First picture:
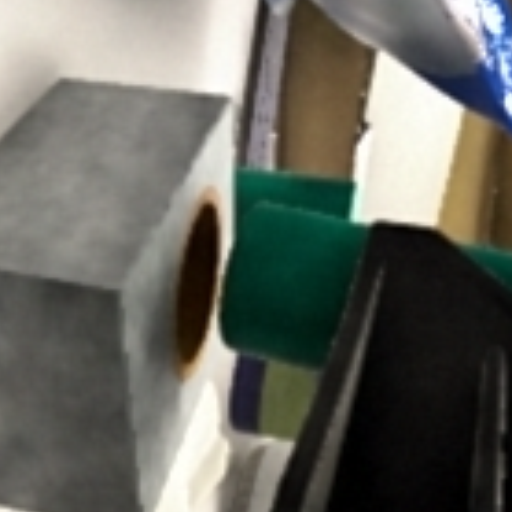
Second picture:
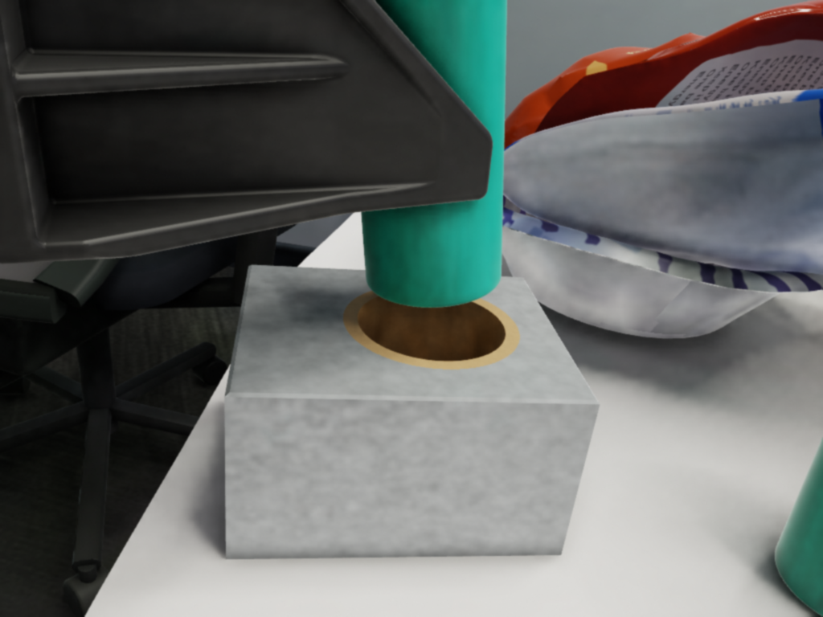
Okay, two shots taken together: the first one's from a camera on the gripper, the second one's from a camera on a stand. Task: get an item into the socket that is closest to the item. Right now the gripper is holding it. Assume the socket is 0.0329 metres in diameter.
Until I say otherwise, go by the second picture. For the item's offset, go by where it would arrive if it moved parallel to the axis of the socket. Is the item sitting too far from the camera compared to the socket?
Yes
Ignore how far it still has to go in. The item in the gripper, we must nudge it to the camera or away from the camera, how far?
To the camera, 3.5 mm.
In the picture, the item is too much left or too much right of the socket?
Too much left
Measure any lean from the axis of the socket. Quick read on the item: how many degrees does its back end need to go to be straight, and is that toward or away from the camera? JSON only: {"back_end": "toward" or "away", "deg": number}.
{"back_end": "away", "deg": 2}
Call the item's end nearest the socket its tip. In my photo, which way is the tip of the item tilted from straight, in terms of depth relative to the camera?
Away from the camera
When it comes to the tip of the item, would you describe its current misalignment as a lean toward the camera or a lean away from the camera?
Away
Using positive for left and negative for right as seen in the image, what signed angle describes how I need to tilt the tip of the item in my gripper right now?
8°
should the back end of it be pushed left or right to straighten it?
right
